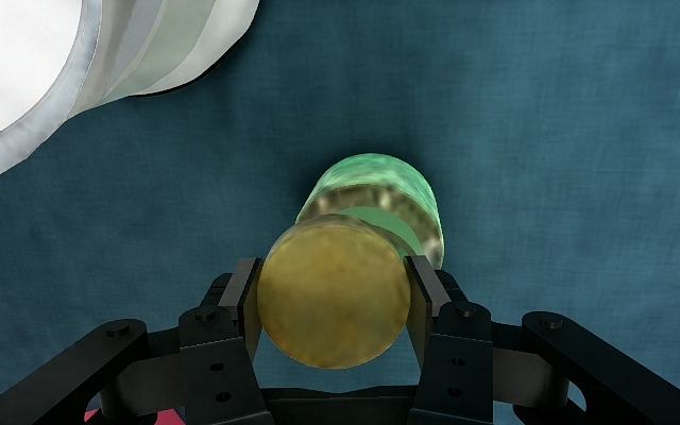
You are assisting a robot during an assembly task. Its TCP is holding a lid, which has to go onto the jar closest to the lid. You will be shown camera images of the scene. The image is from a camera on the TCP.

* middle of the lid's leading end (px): (333, 282)
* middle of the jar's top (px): (361, 277)
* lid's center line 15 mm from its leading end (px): (333, 301)
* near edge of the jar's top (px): (373, 224)
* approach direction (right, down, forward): [0.14, -0.44, 0.89]
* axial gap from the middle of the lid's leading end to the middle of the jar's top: 9 mm
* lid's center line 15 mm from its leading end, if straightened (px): (326, 310)
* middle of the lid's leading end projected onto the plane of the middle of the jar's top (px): (337, 267)
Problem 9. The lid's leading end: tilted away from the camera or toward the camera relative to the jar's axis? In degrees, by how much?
away, 14 deg
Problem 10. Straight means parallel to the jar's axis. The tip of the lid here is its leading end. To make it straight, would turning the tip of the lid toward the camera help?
Yes
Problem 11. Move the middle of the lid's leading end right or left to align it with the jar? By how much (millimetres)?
right, 9 mm
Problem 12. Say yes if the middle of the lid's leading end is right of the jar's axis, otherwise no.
no
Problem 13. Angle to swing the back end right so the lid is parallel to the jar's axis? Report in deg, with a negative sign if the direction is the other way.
-7
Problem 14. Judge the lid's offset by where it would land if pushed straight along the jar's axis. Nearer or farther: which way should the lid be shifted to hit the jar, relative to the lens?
Farther
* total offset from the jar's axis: 9 mm
